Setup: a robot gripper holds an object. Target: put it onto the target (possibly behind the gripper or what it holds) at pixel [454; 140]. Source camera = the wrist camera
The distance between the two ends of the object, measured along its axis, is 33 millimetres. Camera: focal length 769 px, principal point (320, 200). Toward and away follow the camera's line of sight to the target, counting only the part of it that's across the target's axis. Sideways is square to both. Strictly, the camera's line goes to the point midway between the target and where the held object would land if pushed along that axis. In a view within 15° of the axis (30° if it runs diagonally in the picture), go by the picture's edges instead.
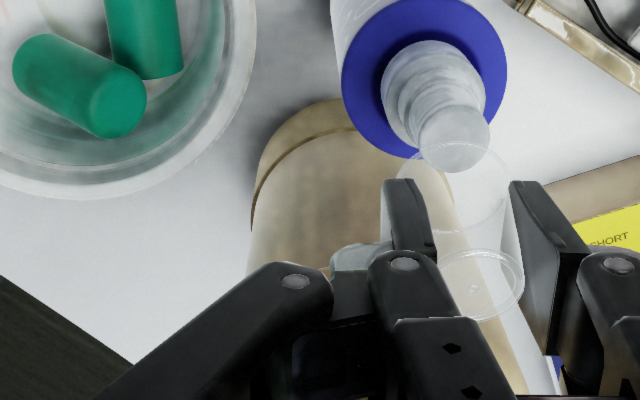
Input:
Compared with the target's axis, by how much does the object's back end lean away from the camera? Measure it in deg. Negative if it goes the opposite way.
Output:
+13
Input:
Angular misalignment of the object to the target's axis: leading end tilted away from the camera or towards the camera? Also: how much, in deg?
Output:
13 degrees towards
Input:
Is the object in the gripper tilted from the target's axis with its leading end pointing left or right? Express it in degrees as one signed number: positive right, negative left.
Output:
+7
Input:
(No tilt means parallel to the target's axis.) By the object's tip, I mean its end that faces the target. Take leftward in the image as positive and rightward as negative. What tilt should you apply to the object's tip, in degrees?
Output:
7°
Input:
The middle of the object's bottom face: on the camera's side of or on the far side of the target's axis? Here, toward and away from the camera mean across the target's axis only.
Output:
far side
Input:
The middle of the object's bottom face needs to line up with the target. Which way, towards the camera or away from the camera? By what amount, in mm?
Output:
7.6 mm towards
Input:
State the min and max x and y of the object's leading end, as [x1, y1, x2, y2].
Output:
[393, 140, 510, 232]
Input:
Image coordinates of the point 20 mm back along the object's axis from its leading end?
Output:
(463, 245)
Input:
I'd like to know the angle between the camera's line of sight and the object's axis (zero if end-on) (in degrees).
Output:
39
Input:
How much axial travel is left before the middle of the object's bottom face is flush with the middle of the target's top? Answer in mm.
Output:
7.9 mm
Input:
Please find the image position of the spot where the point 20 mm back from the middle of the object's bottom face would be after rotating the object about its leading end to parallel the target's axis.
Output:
(467, 225)
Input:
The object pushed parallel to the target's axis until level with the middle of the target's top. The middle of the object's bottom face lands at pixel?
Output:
(445, 175)
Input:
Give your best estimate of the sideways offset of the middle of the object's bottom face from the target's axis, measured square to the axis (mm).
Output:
9.4
